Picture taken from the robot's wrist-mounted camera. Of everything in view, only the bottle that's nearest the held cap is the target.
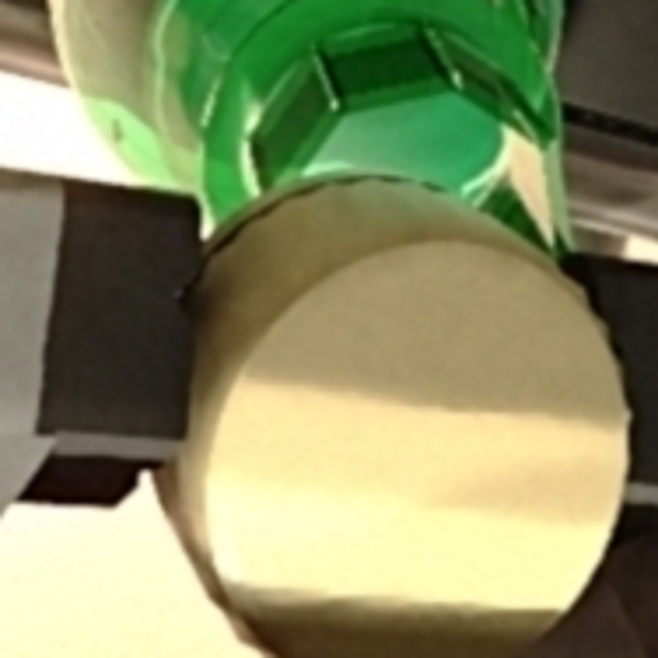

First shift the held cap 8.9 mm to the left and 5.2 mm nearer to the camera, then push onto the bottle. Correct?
No. That move goes the wrong way. Tilt the held cap's tail end 11.1° to the left and 6.2° further from the camera, pivoting on its leading end. Move the held cap 8.9 mm to the right and 5.2 mm nearer to the camera. Then push it straight on.
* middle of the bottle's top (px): (418, 230)
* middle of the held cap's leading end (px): (344, 377)
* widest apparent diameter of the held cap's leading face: 438 px
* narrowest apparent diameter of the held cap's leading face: 383 px
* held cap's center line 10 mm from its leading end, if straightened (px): (364, 448)
